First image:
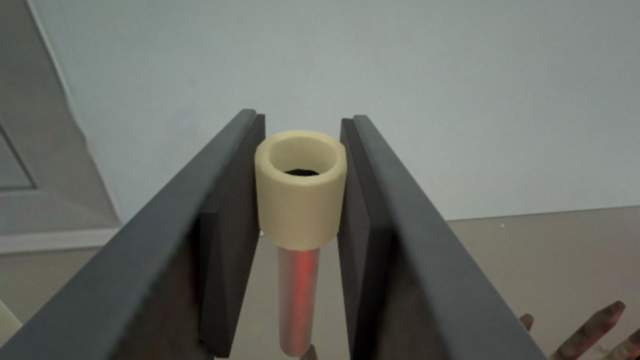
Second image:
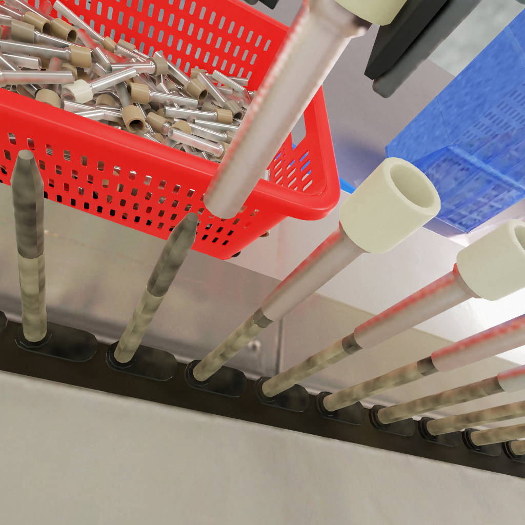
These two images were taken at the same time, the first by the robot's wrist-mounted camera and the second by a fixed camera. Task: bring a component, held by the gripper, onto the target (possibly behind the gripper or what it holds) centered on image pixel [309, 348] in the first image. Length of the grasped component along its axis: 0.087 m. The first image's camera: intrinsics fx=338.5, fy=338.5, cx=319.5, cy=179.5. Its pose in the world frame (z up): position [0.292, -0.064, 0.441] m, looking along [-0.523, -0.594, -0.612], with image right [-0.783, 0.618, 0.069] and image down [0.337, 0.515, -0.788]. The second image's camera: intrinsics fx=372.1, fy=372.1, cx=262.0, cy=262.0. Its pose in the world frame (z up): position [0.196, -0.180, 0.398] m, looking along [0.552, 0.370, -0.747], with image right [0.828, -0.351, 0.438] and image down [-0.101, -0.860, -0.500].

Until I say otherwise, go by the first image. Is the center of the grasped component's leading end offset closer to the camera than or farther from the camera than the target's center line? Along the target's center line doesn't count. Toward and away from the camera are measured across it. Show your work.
The first image: leading end at [295, 340], target at [309, 348]
The second image: leading end at [221, 203], target at [192, 217]
Let g be the gap along the axis, d the offset away from the first image's camera, and s the offset to the right in the first image
s ≈ -6.0 mm
In the first image it looks 2.0 mm out along the axis: 0.43 g + 0.9 d + 0.04 s = 2.0
In the second image it looks 7.9 mm out along the axis: 0.66 g - 0.75 d + 0.04 s = 7.9
Solving: g = 9.8 mm, d = -2.2 mm
Final answer: Closer
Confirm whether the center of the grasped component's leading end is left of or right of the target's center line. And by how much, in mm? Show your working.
Leading end at [295, 340], target at [309, 348]
Gap along the axis ≈ 9.9 mm
Pushed straight on, it lands at [294, 353]
Its miss has a component of 14.9 px left
Scale that way ≈ 2.48 px/mm
Offset = 14.9 / 2.48 = 6.0 mm
Final answer: Left, 6.0 mm
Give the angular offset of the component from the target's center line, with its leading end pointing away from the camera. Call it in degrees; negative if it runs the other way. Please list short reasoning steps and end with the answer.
Leading end at [295, 340]
50 mm back along its center line: [298, 257]
If it were straight, that would be at [299, 255]
The difference has a component of 1.8 px closer to the camera
At about 2.73 px/mm, that's 1.8 / 2.73 = 0.7 mm
Its back end leans asin(0.7 / 50) = 1° that way, so its leading end points farther from the camera
Final answer: 1
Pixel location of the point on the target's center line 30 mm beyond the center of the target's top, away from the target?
[314, 307]
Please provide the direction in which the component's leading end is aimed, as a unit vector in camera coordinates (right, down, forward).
[-0.07, 0.78, 0.62]
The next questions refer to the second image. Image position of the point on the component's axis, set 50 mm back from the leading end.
[302, 63]
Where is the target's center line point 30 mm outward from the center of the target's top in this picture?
[225, 152]
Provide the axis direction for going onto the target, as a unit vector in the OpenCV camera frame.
[-0.44, 0.50, 0.75]
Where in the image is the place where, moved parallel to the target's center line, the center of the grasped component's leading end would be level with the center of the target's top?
[210, 221]
